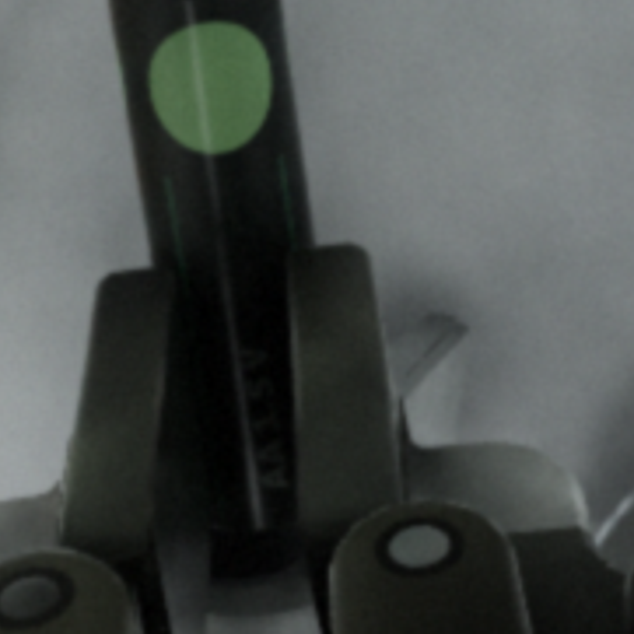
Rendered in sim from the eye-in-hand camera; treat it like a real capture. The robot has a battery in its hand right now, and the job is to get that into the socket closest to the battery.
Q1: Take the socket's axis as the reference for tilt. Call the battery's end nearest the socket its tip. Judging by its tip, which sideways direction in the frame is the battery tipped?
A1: Right

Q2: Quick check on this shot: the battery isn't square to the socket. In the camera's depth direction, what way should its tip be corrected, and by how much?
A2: Away from the camera, 3°

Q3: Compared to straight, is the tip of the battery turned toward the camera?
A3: Yes

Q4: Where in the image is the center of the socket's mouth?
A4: [227, 525]

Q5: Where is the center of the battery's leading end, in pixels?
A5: [270, 494]

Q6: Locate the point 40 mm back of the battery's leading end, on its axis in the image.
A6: [205, 71]

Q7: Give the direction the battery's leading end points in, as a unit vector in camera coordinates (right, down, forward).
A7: [0.14, 0.95, 0.27]

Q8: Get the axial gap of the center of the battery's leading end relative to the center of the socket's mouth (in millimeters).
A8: 3.3 mm

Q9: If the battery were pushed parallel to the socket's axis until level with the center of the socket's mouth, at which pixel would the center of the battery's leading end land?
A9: [267, 526]

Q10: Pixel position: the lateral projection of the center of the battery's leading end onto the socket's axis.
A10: [230, 493]
